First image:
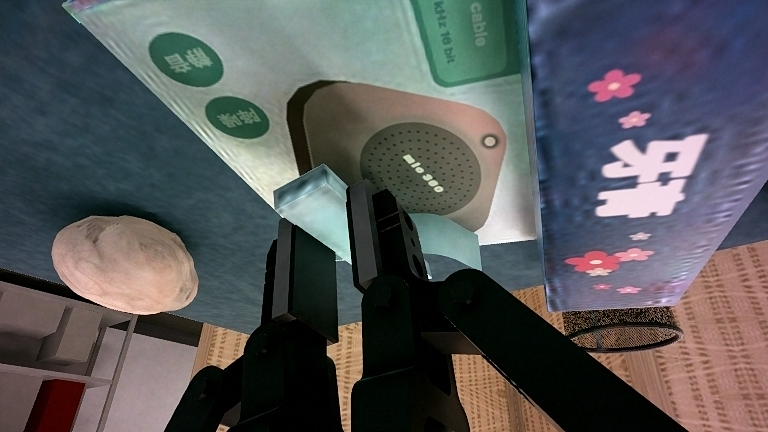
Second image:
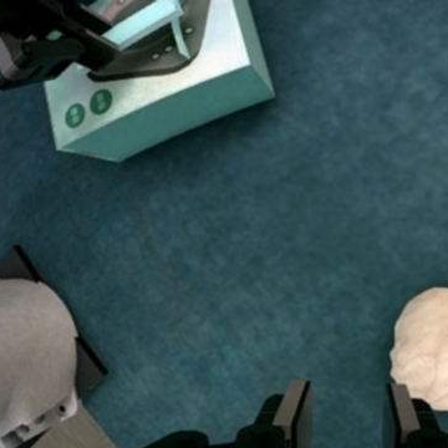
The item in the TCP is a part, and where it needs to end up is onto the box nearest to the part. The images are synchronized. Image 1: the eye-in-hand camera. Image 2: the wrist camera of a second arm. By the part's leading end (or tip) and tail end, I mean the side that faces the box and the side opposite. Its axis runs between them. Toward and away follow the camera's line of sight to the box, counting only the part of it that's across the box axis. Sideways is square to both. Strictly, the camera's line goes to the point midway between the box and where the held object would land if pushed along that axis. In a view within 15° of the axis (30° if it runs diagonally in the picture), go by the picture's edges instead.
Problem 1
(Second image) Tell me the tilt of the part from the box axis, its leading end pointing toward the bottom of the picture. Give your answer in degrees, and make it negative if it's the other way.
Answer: 7

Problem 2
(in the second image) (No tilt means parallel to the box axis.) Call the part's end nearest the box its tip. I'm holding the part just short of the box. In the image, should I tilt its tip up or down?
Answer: Up

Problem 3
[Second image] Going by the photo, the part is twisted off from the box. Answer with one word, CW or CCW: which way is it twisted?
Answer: CCW

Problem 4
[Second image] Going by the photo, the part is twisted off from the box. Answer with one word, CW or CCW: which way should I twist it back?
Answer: CW

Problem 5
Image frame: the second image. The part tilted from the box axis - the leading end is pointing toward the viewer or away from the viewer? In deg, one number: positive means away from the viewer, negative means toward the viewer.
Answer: -11

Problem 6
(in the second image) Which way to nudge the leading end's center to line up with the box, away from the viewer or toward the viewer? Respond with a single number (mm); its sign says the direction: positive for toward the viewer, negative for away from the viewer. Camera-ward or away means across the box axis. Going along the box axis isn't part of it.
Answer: -11.1

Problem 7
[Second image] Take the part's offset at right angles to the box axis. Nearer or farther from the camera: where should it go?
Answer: farther
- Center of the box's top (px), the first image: (377, 160)
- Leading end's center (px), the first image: (363, 233)
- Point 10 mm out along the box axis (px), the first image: (376, 184)
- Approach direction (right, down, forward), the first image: [0.03, -0.87, 0.49]
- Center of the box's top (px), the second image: (130, 42)
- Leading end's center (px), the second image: (128, 35)
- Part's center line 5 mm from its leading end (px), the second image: (125, 32)
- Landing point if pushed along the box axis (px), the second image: (142, 45)
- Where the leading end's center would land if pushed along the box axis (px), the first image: (366, 177)
